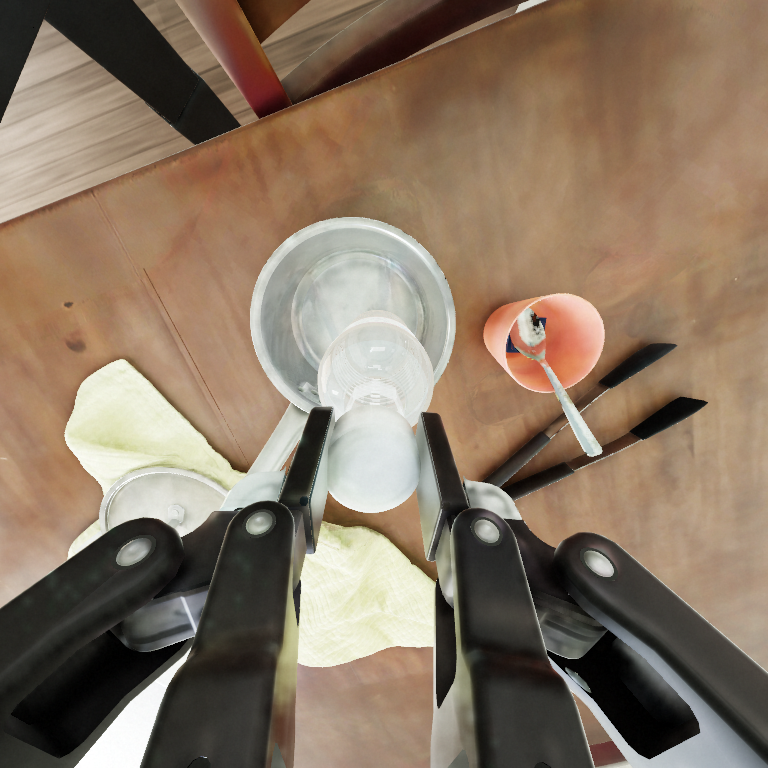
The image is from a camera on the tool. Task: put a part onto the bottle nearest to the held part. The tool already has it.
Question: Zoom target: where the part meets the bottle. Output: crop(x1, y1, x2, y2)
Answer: crop(280, 350, 440, 510)
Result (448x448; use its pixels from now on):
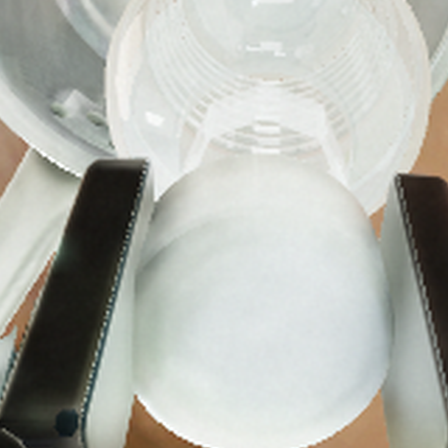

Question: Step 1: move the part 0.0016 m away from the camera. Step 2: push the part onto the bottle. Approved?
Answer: No. That move goes the wrong way. Shift the part 0.0016 m toward the camera. Then slide it straight on.

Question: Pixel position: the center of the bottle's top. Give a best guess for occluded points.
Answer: (264, 190)

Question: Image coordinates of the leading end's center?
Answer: (257, 266)

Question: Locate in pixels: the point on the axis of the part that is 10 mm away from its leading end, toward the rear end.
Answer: (257, 309)

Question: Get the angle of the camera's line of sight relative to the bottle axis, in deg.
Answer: 23.4

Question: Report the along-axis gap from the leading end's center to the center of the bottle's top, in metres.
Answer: 0.0199

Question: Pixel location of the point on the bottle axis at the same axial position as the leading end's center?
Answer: (261, 255)
